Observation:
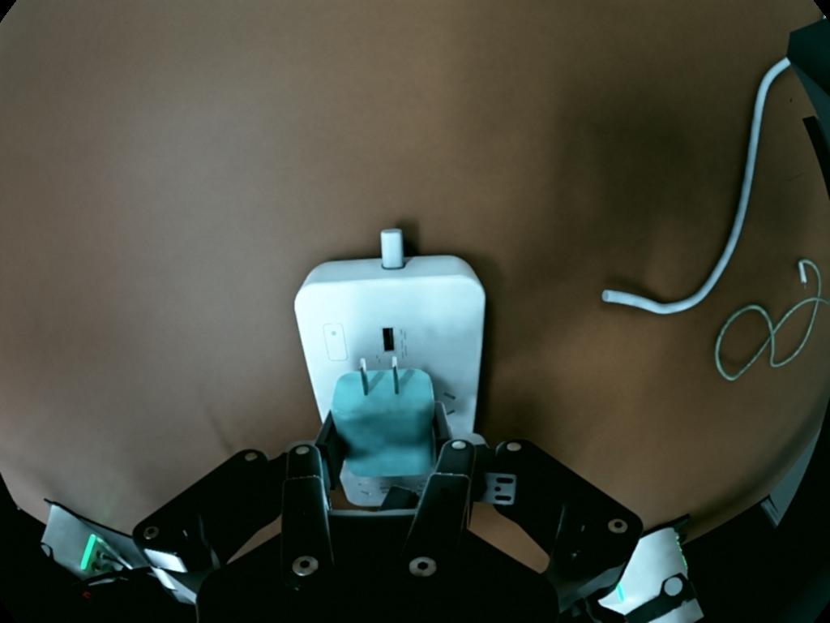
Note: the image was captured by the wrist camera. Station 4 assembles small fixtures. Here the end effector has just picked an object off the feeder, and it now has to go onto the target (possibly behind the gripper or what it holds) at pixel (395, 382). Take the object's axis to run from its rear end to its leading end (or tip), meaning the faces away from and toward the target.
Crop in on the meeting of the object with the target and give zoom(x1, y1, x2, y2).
zoom(220, 140, 600, 520)
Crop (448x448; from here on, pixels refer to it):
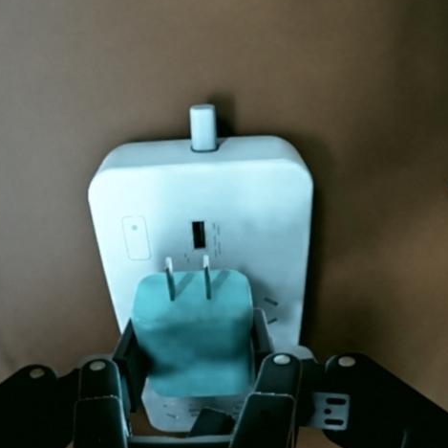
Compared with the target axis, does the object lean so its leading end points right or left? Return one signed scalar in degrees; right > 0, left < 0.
0
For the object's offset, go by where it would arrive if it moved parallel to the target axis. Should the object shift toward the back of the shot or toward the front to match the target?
Toward the front
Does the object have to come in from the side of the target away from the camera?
Yes
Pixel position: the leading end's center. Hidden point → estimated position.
(196, 310)
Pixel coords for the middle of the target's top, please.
(207, 286)
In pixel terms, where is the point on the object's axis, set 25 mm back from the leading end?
(196, 356)
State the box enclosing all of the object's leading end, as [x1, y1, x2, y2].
[147, 267, 240, 346]
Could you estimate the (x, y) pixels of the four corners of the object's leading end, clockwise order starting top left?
(147, 271), (237, 267), (240, 342), (162, 346)
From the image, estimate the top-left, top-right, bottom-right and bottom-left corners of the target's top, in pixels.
(82, 174), (315, 161), (297, 360), (131, 369)
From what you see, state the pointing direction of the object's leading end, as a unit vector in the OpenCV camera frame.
[-0.05, -0.47, 0.88]
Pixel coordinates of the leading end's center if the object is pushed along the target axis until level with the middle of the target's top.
(196, 292)
